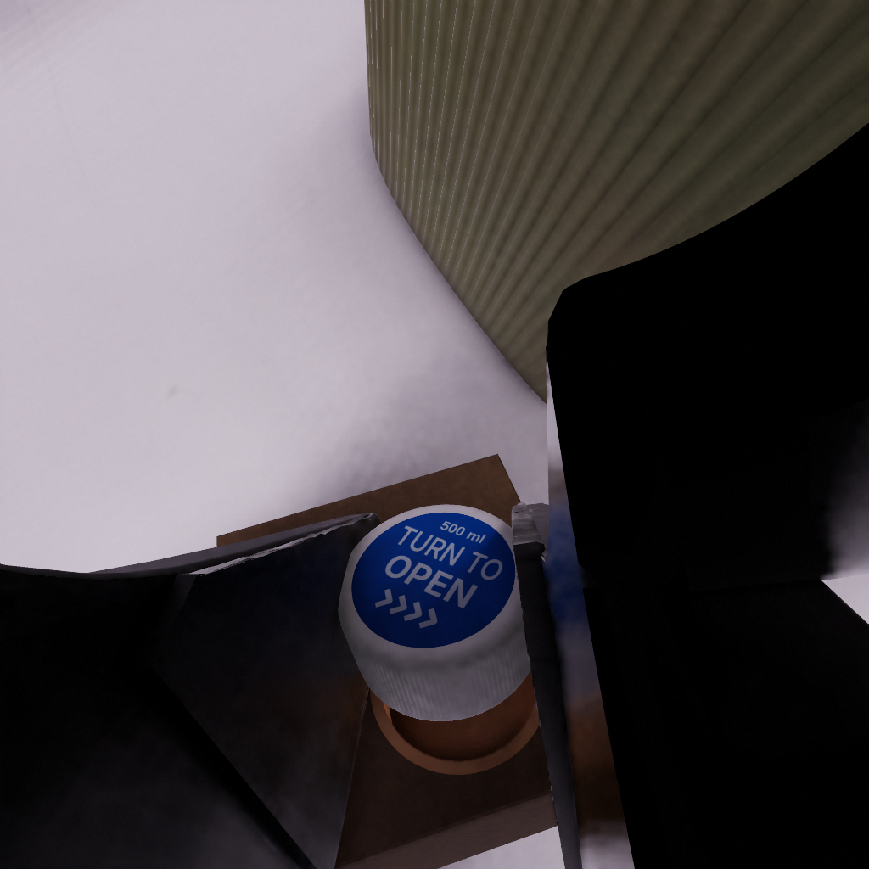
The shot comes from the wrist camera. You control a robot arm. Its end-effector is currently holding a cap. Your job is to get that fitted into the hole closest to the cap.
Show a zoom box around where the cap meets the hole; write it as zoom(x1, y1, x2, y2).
zoom(210, 409, 670, 869)
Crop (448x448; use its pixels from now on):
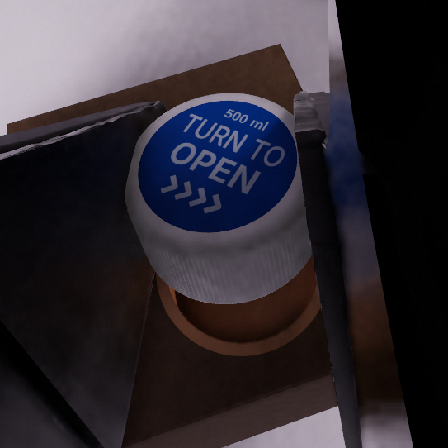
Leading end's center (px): (230, 214)
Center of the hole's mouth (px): (241, 259)
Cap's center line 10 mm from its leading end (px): (221, 179)
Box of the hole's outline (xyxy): [167, 189, 319, 342]
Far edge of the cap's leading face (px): (214, 146)
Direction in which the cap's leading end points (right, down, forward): [0.16, 0.77, 0.62]
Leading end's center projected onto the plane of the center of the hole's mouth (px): (247, 282)

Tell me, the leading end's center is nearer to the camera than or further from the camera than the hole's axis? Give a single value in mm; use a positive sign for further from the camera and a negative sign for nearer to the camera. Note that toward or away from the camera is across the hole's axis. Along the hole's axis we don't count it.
-5.0

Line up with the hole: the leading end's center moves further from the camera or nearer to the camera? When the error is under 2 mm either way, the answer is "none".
Further

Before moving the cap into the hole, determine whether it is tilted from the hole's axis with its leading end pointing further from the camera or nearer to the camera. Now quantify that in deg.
Nearer, 6.9 deg
